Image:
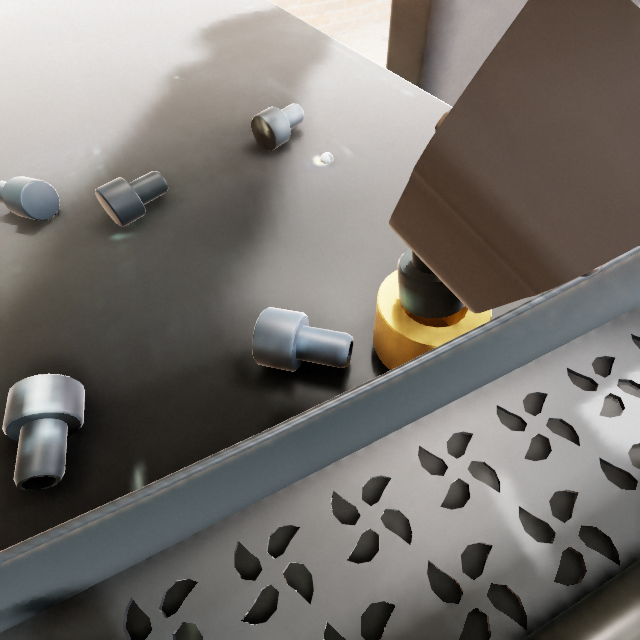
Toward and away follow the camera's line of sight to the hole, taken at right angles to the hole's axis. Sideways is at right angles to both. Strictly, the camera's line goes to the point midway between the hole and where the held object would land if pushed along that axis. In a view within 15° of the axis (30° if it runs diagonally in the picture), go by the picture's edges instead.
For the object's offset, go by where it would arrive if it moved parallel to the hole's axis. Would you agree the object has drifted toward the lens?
Yes

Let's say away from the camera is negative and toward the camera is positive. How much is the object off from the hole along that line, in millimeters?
+2 mm

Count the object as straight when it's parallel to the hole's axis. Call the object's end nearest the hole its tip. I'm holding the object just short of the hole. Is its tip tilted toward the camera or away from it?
Toward the camera.

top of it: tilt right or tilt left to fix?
right

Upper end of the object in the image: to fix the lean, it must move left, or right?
right
